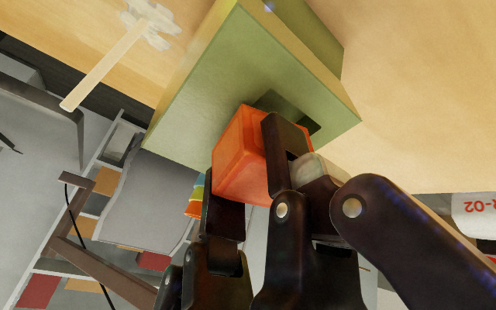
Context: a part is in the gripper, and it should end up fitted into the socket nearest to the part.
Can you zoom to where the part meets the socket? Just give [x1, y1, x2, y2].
[120, 60, 370, 310]
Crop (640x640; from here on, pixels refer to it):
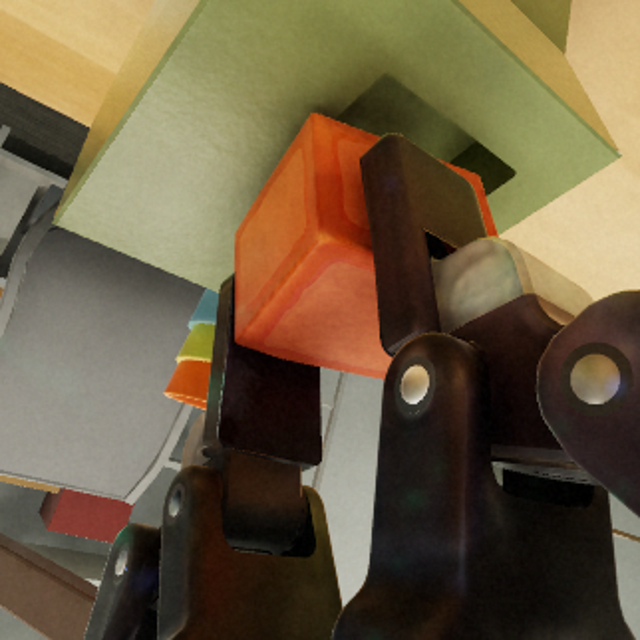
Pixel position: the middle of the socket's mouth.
(386, 183)
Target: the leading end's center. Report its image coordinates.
(351, 204)
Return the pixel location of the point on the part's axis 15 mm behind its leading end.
(358, 262)
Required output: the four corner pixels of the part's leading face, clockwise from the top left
(308, 107), (481, 173), (382, 273), (234, 232)
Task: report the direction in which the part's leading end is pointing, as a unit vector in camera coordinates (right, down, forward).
[-0.05, -0.78, 0.62]
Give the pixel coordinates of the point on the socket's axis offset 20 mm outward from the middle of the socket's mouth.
(396, 256)
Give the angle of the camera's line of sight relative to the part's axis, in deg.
48
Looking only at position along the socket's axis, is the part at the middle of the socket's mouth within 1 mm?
No
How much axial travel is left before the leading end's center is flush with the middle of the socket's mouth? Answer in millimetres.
5.4 mm
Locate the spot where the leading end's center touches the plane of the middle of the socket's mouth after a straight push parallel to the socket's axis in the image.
(350, 186)
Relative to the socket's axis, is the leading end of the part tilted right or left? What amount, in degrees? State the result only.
1° left
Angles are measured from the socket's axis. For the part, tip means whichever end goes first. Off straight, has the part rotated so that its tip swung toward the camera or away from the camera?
Toward the camera
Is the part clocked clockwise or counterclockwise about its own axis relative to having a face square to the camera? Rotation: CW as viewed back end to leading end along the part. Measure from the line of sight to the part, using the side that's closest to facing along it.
Clockwise
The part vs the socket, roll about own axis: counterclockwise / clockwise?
Counterclockwise
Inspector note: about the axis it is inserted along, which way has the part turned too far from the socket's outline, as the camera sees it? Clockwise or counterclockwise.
counterclockwise
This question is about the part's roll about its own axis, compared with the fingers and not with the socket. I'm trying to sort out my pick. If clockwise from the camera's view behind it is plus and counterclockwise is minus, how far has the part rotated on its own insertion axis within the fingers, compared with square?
-12°
